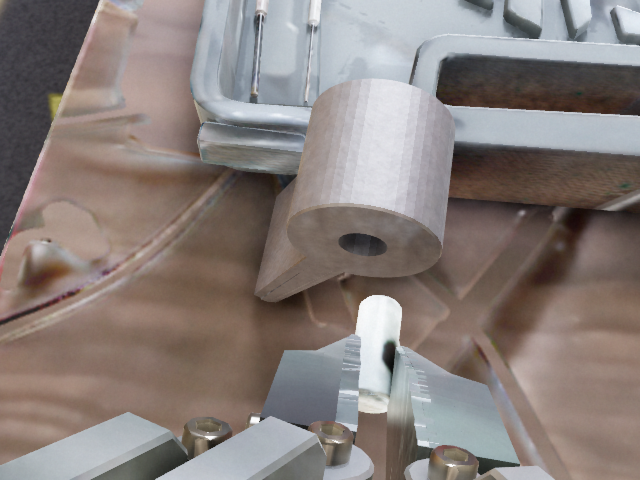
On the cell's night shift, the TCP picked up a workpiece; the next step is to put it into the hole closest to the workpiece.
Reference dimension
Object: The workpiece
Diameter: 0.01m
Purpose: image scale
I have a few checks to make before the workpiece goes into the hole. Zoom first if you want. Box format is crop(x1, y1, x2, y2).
crop(230, 120, 560, 450)
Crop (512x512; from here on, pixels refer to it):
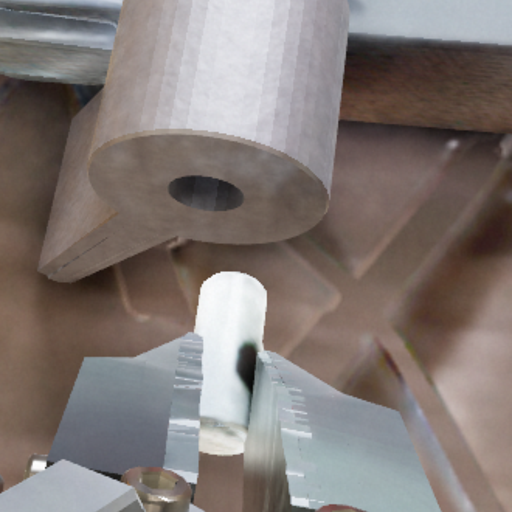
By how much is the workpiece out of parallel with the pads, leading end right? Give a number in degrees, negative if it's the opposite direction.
0
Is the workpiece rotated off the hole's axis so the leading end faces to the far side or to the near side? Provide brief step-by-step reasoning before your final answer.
If it were straight, the workpiece would be seen about 69° from end-on
It's seen about 57° from end-on
Its back end leans 69 - 57 = 12° to the near side, so its leading end points to the far side
So: far side
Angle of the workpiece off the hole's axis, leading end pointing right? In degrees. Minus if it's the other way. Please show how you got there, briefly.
Leading end at (234, 287)
20 mm back along its center line: (216, 421)
If it were straight, that would be at (213, 432)
The difference has a component of 1.1 px right
At about 7.97 px/mm, that's 1.1 / 7.97 = 0.1 mm
Its back end leans asin(0.1 / 20) = 0° that way
So: 0
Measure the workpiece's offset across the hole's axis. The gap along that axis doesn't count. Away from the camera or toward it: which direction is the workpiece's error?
Toward the camera.
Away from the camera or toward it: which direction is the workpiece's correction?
Away from the camera.
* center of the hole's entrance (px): (205, 193)
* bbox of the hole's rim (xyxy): [167, 175, 244, 211]
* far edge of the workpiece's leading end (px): (231, 304)
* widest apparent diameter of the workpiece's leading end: 66 px
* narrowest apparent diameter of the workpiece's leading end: 36 px
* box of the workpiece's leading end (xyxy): [202, 268, 267, 305]
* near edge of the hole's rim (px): (207, 176)
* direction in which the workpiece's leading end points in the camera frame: [0.16, -0.78, 0.60]
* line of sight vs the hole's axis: 64 degrees
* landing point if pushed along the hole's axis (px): (250, 180)
